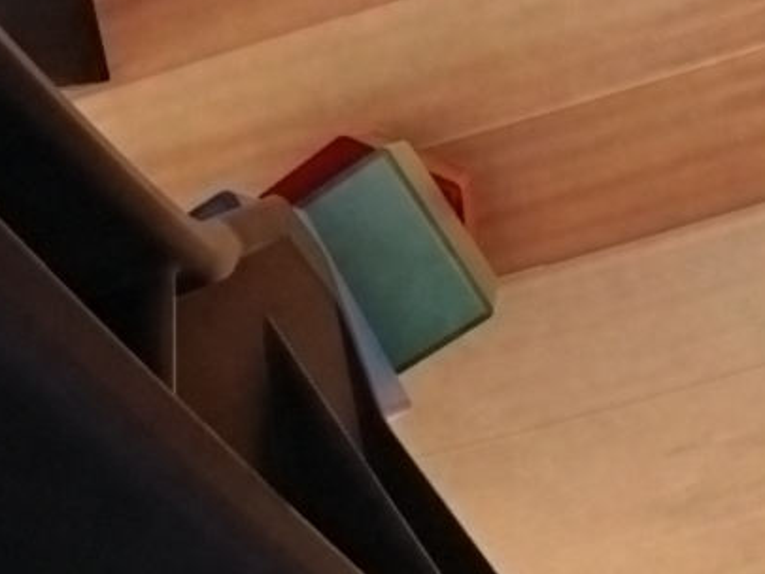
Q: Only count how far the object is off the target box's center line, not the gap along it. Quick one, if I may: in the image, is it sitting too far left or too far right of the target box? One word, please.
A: left
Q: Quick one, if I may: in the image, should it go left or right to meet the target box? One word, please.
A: right
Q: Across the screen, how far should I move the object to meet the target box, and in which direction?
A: 9.4 mm to the right
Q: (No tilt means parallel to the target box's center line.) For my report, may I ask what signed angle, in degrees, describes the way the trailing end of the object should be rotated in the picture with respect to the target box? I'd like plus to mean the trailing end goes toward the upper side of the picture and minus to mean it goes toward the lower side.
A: -9.5°
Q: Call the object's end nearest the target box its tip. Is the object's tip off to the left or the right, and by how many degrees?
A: The right, 7.4°
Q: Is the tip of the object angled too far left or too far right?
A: Too far right
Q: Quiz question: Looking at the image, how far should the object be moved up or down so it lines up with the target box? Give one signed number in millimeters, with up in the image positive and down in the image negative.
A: +8.3 mm
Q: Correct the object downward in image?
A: No
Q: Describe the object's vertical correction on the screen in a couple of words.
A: Move it up
